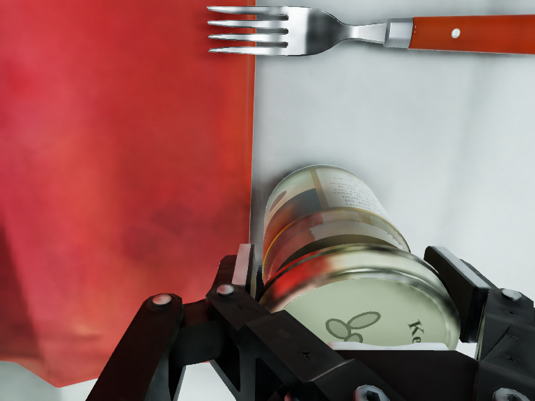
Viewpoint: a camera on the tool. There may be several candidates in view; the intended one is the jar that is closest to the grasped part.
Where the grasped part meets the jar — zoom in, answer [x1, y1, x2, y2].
[230, 121, 510, 401]
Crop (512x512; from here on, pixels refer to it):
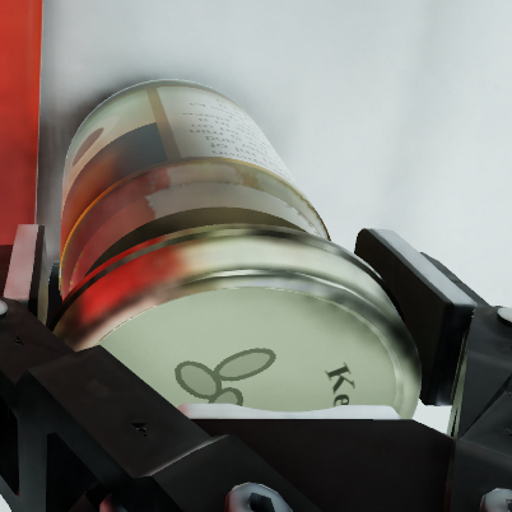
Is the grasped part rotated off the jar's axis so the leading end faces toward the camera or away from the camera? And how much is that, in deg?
Toward, 6.3°
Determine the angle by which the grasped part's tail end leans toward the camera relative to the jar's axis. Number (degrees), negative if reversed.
-6.3
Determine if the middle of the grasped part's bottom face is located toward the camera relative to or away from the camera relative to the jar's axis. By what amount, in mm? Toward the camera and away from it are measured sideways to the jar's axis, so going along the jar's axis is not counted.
Toward, 6.3 mm
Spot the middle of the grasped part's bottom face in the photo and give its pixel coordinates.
[217, 368]
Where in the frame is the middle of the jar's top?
[209, 331]
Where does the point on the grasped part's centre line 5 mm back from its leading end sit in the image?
[222, 388]
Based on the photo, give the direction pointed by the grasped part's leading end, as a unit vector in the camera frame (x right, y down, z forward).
[0.00, -0.49, 0.87]
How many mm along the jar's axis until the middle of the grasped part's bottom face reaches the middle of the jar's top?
19.5 mm
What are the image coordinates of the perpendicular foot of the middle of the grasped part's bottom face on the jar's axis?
[226, 391]
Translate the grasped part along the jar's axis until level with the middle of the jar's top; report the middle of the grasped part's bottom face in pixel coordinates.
[201, 310]
